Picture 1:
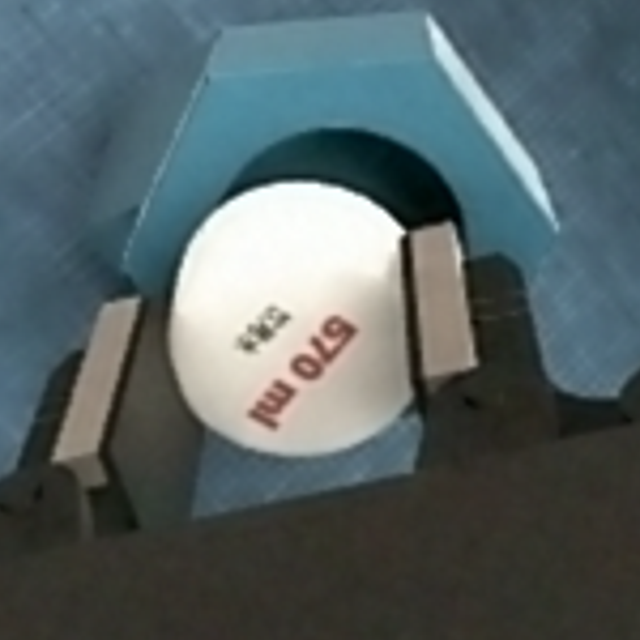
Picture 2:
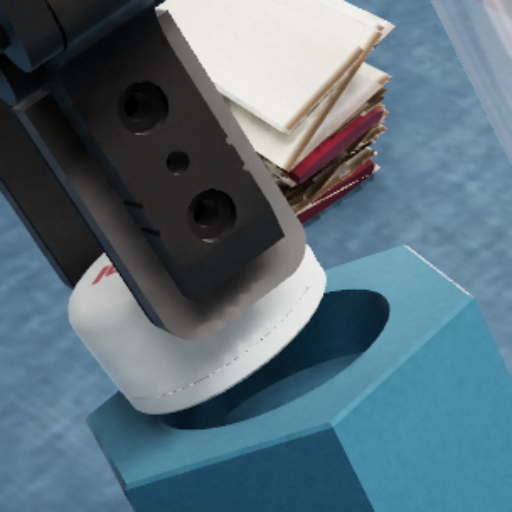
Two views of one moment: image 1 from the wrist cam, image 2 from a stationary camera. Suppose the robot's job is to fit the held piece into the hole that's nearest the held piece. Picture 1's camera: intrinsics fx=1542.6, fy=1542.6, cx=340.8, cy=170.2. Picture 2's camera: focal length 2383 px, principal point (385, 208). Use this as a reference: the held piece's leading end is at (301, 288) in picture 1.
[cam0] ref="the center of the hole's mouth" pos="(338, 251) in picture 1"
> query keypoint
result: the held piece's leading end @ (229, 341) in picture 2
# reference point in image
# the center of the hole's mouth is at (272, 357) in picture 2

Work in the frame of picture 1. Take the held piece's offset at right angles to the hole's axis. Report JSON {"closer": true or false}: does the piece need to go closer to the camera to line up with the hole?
{"closer": true}
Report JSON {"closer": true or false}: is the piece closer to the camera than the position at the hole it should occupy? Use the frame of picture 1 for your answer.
{"closer": false}
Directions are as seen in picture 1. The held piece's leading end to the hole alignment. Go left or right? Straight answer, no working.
Right
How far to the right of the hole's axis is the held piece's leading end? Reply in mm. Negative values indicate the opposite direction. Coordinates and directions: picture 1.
-4.8
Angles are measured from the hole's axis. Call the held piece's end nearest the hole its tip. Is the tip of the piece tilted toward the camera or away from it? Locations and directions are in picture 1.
toward
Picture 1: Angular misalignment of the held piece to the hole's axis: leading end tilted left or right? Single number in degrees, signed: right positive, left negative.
0
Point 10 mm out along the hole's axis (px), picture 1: (338, 279)
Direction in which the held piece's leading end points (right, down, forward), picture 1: [0.01, -0.45, 0.89]
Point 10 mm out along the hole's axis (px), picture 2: (241, 295)
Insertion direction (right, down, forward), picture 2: [0.40, 0.86, 0.32]
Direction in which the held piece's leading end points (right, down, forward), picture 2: [0.53, 0.79, 0.32]
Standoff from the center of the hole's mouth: 3.0 mm
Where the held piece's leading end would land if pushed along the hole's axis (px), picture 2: (239, 360)
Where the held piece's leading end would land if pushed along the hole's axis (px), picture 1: (302, 279)
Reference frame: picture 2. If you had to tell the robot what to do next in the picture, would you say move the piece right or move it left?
I'd say move it right.
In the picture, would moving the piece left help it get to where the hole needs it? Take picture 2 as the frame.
No
